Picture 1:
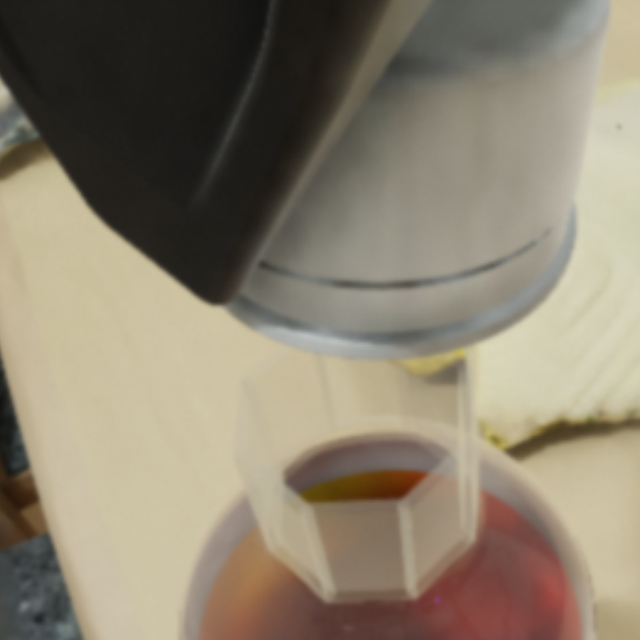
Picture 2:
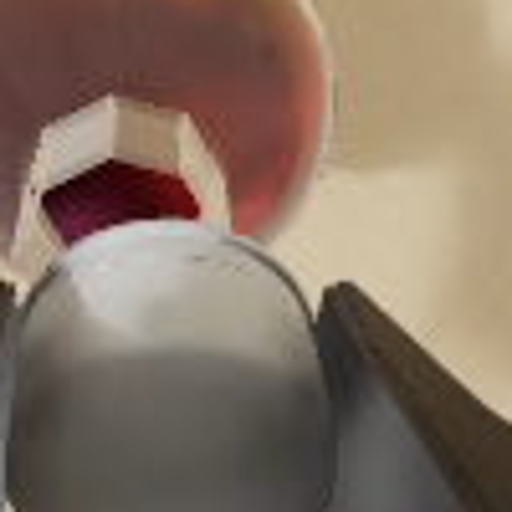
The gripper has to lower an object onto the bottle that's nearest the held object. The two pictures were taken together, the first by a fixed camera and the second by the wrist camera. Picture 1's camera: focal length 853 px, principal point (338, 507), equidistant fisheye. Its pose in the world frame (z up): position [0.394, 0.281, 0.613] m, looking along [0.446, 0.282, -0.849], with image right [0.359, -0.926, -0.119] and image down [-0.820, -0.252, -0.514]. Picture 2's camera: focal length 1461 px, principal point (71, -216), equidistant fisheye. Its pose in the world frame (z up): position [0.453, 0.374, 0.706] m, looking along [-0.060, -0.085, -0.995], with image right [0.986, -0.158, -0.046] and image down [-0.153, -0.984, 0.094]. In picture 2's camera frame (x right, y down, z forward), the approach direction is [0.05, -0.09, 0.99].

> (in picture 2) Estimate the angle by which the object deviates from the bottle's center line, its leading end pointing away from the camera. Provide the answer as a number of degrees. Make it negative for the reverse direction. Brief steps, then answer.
Leading end at (164, 351)
20 mm back along its center line: (168, 462)
If it were straight, that would be at (167, 449)
The difference has a component of 13.0 px farther from the camera
At about 8.97 px/mm, that's 13.0 / 8.97 = 1.4 mm
Its tail end leans asin(1.4 / 20) = 4° that way, so its leading end points closer to the camera
So: -4
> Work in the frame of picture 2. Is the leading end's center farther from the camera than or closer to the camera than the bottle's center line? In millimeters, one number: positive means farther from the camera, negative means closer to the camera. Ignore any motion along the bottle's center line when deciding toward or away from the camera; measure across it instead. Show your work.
Picture 2: leading end at (164, 351), bottle at (120, 247)
Picture 1: leading end at (381, 214), bottle at (353, 408)
Let g be the gap along the axis, d the offset away from picture 2's camera, and s the offset to the right in picture 2
s ≈ 5.0 mm
In picture 2 it looks 10.9 mm out along the axis: 0.4 g + 0.92 d - 0.03 s = 10.9
In picture 1 it looks 15.4 mm out along the axis: 0.62 g - 0.47 d + 0.63 s = 15.4
Solving: g = 21.7 mm, d = 2.6 mm
So: +2.6
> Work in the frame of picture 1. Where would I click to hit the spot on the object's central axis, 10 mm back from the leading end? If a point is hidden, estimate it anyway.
(378, 115)
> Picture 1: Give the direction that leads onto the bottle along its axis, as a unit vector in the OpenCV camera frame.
[0.12, 0.51, 0.85]
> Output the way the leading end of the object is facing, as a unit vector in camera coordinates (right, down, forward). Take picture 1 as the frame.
[0.05, 0.49, 0.87]
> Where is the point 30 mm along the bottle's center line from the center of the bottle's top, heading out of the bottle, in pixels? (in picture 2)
(115, 366)
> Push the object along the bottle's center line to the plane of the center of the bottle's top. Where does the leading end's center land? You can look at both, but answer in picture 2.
(162, 267)
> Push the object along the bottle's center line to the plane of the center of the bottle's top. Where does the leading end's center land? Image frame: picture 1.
(398, 381)
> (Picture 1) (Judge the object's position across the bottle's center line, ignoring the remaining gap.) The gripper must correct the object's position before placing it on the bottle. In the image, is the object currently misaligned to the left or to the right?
To the right
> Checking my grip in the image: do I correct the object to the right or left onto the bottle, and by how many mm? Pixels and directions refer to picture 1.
Left, 4.9 mm
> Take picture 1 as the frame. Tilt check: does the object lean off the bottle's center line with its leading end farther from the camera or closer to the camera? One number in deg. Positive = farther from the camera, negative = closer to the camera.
+2
